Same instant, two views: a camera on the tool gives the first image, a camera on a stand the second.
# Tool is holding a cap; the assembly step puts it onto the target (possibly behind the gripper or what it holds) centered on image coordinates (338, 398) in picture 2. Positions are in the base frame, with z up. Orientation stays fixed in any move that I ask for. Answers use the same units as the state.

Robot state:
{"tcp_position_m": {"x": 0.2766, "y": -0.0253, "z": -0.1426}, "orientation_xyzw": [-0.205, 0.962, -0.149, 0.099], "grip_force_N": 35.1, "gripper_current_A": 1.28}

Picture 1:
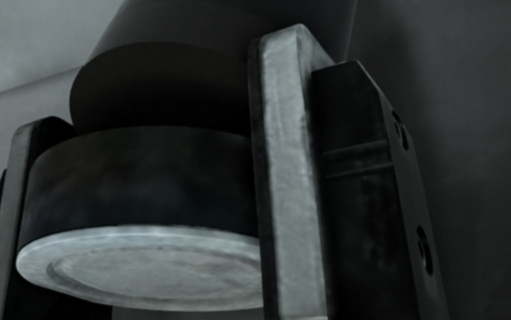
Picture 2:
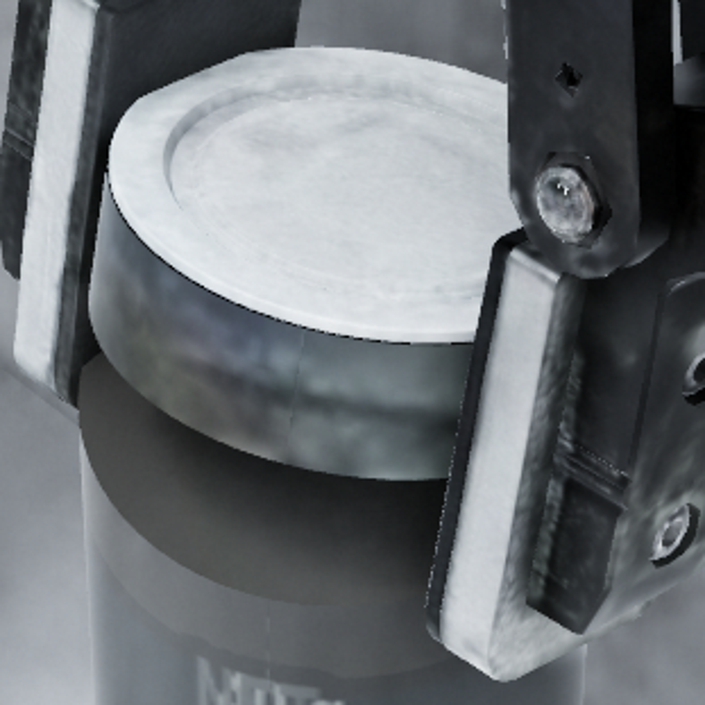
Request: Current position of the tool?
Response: {"x": 0.2766, "y": -0.0253, "z": -0.1426}

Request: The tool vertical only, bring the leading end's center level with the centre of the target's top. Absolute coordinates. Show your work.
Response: Now at {"x": 0.2766, "y": -0.0253, "z": -0.1426}
Move by {"x": 0.0000, "y": 0.0000, "z": -0.0087}
x: 0.2766 + 0.0000 = 0.2766
y: -0.0253 + 0.0000 = -0.0253
z: -0.1426 - 0.0087 = -0.1513
Answer: {"x": 0.2766, "y": -0.0253, "z": -0.1513}
